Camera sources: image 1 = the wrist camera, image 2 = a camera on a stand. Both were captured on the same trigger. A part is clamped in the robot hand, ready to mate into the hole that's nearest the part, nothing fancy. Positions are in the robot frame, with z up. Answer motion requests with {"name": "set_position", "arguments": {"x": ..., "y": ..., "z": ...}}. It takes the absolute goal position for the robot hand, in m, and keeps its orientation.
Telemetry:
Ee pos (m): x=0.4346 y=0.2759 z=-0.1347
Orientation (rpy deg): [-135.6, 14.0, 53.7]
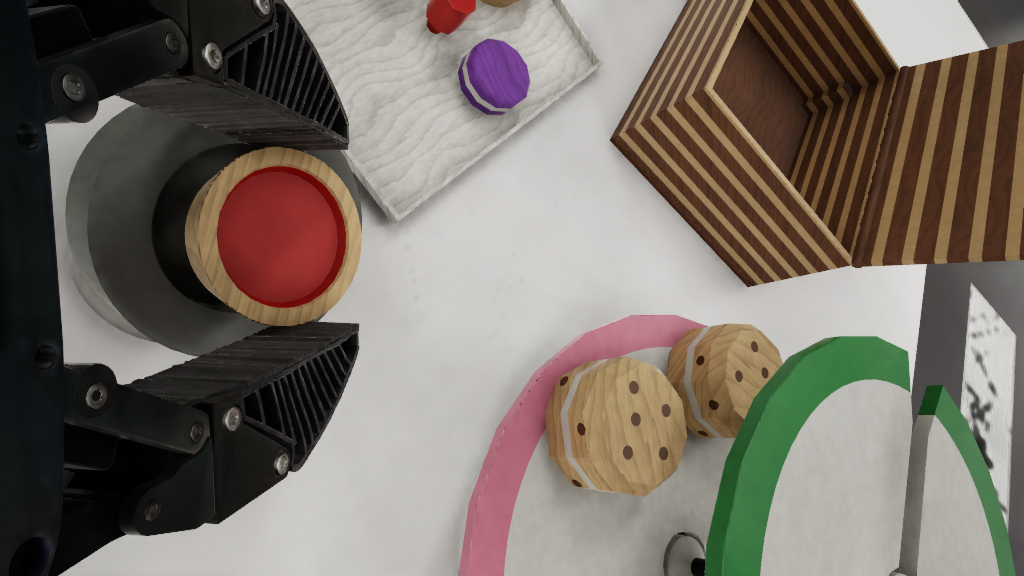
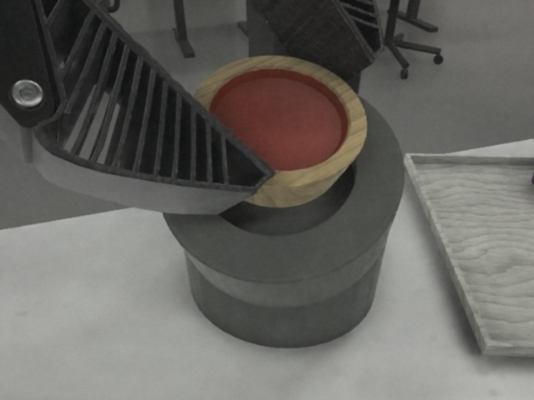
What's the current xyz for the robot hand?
x=0.4346 y=0.2759 z=-0.1347
